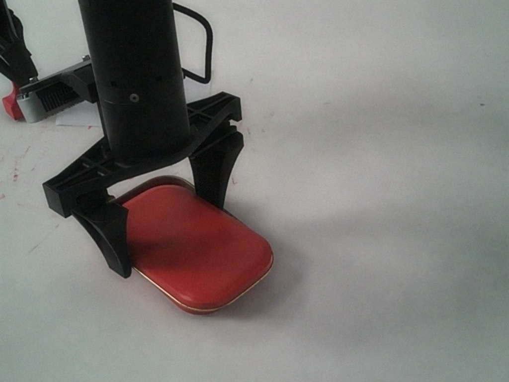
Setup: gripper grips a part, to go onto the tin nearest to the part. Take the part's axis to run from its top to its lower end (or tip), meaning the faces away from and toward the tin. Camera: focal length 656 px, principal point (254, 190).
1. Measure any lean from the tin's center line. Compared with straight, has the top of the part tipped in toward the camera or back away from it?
It has tipped 4.8 degrees back away from the camera.
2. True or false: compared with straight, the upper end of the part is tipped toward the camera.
False
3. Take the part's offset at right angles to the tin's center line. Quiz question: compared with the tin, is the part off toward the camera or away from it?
Toward it
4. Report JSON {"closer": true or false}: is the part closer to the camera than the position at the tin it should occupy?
{"closer": true}
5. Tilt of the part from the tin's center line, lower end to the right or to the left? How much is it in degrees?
0.4° right
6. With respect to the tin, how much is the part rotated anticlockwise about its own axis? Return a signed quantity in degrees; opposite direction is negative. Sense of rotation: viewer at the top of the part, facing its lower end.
2.2
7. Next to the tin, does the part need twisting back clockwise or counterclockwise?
clockwise
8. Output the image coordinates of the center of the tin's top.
(182, 230)
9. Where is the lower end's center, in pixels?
(185, 244)
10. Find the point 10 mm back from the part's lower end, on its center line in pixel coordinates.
(184, 235)
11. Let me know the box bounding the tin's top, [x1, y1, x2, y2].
[105, 174, 262, 296]
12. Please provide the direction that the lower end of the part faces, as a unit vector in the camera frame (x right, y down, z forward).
[0.01, 0.78, 0.63]
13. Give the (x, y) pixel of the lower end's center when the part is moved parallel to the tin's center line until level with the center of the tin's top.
(186, 251)
